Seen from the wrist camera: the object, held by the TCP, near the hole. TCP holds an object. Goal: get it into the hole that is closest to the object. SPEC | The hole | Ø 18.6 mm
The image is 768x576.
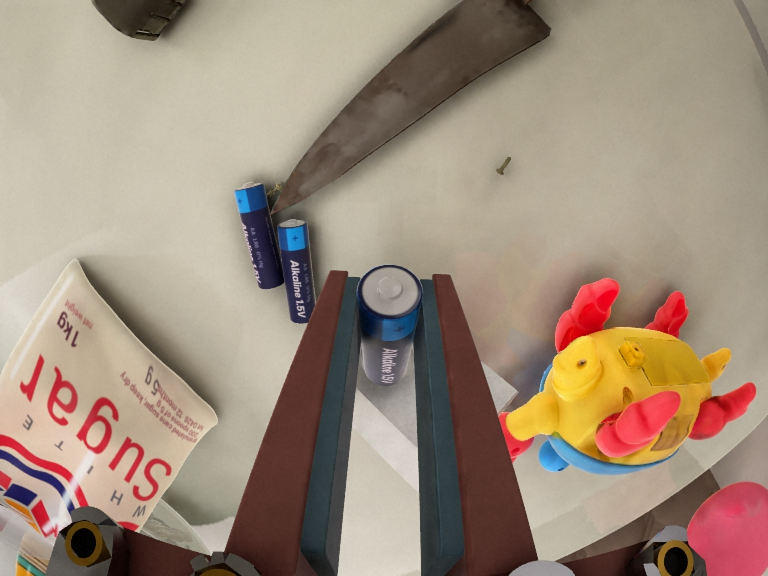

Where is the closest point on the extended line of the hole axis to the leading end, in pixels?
[387, 352]
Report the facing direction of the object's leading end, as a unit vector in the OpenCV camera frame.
[-0.02, 0.52, 0.86]
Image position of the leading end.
[385, 366]
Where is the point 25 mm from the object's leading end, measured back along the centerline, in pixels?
[387, 335]
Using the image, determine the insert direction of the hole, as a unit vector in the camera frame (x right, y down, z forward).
[-0.02, 0.64, 0.77]
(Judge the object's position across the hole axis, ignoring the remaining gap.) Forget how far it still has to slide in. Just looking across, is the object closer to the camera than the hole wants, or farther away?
closer
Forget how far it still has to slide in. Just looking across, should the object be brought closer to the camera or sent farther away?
farther away
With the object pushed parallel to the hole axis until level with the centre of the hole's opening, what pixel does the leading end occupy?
[385, 370]
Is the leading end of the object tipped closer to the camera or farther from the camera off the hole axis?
farther
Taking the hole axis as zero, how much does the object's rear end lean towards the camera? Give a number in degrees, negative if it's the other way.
+9
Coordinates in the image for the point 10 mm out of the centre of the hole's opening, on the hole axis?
[388, 342]
